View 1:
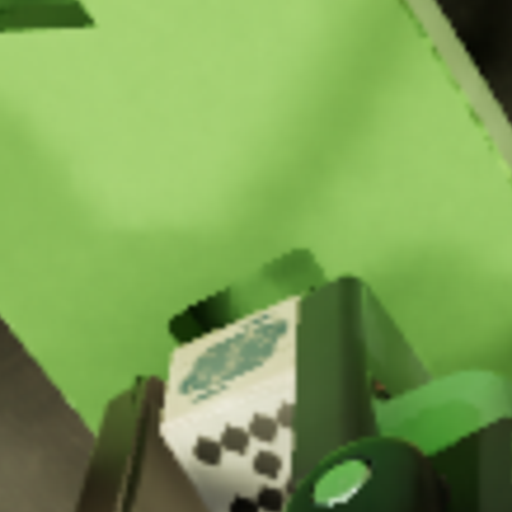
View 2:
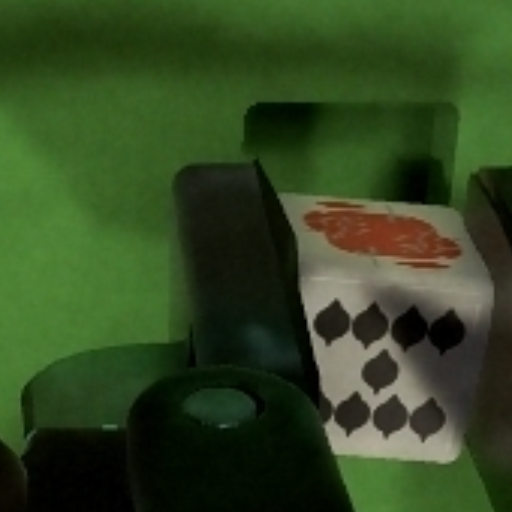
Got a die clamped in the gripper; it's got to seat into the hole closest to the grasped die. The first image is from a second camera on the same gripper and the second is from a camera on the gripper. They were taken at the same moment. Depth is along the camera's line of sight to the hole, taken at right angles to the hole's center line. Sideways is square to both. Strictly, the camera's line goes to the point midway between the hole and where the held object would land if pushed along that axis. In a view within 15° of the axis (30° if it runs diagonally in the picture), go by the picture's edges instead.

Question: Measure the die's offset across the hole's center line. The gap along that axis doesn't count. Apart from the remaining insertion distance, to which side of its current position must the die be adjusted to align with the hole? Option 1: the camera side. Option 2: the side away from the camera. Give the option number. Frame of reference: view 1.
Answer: 2

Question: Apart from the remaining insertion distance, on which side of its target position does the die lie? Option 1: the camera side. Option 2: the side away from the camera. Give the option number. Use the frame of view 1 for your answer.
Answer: 1

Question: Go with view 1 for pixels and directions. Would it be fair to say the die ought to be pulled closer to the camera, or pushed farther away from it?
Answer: pushed

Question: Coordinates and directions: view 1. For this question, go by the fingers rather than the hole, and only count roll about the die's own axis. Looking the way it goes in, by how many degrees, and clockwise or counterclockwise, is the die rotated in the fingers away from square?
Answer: It's rotated 5° clockwise away from square.

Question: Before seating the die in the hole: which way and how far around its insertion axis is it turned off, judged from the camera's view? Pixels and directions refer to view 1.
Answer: clockwise 6°

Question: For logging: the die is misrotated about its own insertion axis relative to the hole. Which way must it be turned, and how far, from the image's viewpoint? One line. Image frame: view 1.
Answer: counterclockwise 6 degrees
